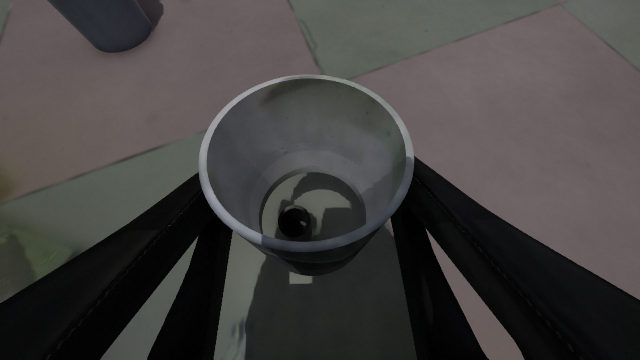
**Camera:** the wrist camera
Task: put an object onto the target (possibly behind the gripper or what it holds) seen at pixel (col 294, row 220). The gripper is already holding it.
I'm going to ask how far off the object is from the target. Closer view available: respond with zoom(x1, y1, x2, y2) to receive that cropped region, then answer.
zoom(210, 110, 400, 300)
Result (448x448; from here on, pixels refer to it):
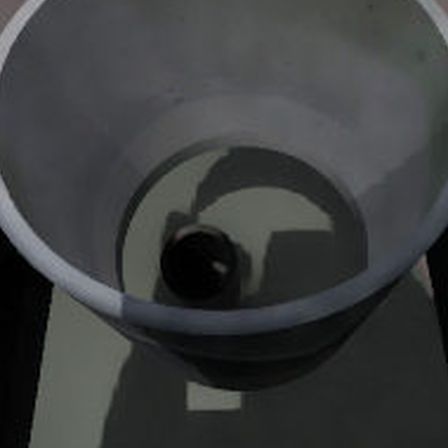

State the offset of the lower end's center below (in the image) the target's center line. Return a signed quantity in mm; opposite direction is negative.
0.7

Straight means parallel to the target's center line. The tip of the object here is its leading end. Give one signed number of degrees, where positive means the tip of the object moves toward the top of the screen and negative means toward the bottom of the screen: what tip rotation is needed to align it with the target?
6

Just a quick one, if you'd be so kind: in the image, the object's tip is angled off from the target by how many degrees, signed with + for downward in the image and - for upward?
+6°

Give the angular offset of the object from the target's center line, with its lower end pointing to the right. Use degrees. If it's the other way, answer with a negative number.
0
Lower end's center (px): (243, 250)
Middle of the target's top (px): (198, 260)
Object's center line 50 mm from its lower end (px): (232, 118)
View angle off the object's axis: 19°
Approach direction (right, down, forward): [-0.01, 0.37, 0.93]
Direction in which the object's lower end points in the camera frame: [0.00, 0.47, 0.88]
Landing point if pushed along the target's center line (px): (244, 263)
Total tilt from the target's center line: 6°
